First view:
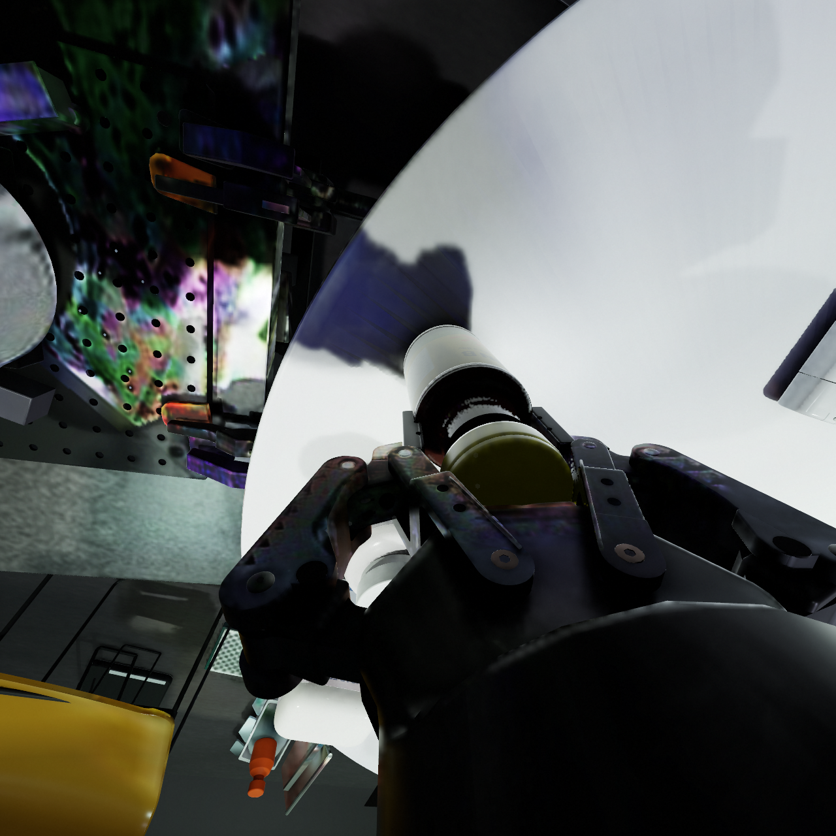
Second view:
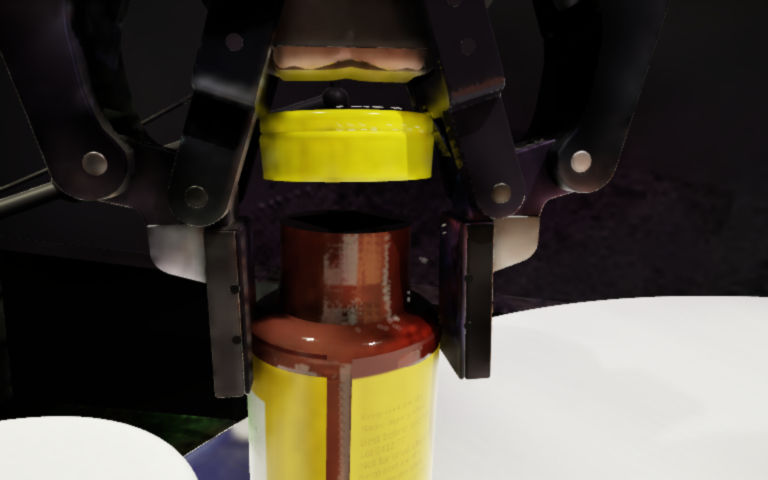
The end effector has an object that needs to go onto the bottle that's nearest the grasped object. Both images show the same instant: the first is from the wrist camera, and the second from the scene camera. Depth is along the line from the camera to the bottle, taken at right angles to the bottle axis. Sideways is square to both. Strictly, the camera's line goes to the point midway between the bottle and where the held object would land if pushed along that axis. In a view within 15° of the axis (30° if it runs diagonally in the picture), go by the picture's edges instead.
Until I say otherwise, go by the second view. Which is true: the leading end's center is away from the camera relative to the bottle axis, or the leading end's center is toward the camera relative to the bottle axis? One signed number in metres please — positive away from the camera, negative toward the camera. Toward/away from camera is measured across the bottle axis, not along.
-0.0018
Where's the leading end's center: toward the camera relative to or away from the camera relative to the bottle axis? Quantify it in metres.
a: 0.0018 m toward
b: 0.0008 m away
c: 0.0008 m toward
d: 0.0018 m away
a
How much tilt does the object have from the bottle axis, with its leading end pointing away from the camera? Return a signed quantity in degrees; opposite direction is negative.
-2
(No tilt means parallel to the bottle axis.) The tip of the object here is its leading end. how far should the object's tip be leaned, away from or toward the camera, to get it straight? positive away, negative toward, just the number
+2°
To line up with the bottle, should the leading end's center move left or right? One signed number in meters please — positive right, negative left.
-0.0003
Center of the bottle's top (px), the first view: (489, 453)
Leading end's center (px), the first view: (498, 475)
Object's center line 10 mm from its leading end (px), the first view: (506, 492)
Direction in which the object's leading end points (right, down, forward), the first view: [-0.06, -0.39, 0.92]
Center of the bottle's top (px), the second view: (346, 220)
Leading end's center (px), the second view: (348, 176)
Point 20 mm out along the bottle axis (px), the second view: (347, 137)
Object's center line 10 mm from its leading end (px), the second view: (347, 134)
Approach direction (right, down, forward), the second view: [-0.03, 0.98, 0.22]
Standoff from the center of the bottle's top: 0.0108 m
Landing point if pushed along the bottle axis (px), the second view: (347, 221)
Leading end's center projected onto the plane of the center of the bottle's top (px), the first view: (489, 458)
